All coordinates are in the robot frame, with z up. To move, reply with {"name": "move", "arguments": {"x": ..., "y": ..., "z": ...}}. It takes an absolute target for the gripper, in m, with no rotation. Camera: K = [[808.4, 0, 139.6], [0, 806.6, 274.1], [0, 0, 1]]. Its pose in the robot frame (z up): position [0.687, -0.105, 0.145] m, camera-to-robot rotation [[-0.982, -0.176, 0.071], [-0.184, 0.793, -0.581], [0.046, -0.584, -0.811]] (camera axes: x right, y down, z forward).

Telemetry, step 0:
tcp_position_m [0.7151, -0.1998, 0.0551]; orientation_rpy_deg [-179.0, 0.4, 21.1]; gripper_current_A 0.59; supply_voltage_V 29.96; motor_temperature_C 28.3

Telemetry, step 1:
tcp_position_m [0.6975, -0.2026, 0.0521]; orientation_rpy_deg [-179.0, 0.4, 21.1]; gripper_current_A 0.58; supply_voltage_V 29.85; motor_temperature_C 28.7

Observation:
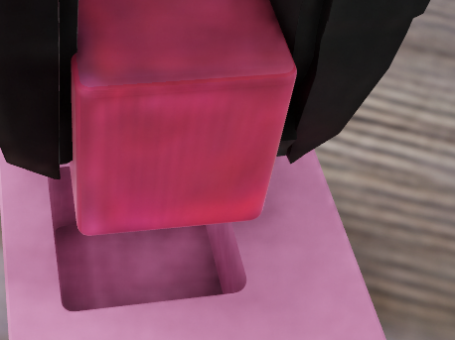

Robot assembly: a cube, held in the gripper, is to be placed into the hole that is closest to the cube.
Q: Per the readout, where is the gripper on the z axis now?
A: 0.0521 m
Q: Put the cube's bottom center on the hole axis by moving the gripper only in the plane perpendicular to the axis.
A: {"name": "move", "arguments": {"x": 0.6988, "y": -0.1995, "z": 0.0521}}
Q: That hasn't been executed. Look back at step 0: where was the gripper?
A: [0.7151, -0.1998, 0.0551]
